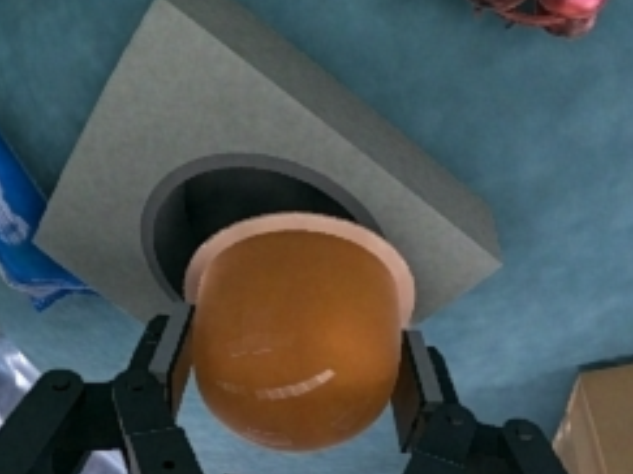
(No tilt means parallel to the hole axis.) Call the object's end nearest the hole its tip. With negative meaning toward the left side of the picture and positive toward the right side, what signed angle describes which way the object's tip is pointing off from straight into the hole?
-9°
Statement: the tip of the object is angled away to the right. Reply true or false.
false
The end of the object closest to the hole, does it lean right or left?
It leans left.
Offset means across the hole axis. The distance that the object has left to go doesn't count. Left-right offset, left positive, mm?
-16.8 mm
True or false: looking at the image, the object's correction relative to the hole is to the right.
False
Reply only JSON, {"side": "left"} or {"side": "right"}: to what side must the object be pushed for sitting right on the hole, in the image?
{"side": "left"}
